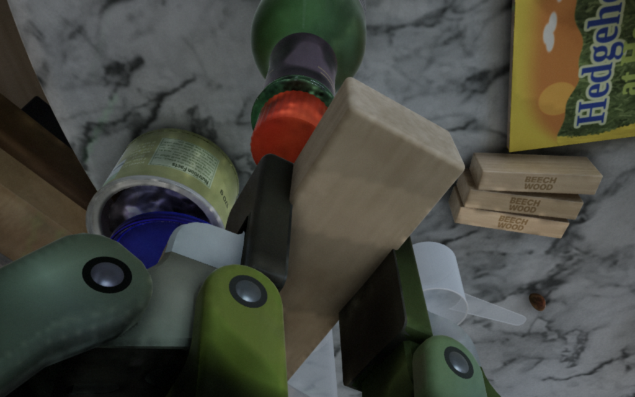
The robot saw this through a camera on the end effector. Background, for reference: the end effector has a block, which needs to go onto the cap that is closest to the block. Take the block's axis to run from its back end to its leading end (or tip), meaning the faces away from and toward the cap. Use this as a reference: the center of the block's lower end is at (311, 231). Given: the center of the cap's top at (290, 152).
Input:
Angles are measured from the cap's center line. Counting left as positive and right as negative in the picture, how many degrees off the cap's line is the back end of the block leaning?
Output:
-2°
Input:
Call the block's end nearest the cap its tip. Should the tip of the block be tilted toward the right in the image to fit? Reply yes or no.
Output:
yes
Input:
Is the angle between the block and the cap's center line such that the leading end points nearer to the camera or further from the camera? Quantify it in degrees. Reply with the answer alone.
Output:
2° further
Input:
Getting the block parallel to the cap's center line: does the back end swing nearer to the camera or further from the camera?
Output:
Further
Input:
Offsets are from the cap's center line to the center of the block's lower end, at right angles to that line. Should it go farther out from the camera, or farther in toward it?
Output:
Farther in toward the camera, 2 mm.
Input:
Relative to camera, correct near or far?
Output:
Near
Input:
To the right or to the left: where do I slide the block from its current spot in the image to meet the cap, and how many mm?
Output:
To the left, 7 mm
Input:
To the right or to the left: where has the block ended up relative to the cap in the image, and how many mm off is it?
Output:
To the right, 7 mm
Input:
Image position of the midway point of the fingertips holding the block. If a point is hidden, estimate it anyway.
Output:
(319, 213)
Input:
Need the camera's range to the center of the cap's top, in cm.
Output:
14.7 cm
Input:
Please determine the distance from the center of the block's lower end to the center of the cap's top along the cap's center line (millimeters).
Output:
31
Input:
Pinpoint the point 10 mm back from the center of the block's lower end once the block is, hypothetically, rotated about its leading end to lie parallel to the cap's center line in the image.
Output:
(309, 260)
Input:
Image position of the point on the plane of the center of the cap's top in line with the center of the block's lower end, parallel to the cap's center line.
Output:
(316, 161)
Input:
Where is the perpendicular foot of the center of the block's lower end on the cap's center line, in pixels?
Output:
(280, 220)
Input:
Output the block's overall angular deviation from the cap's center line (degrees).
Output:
3
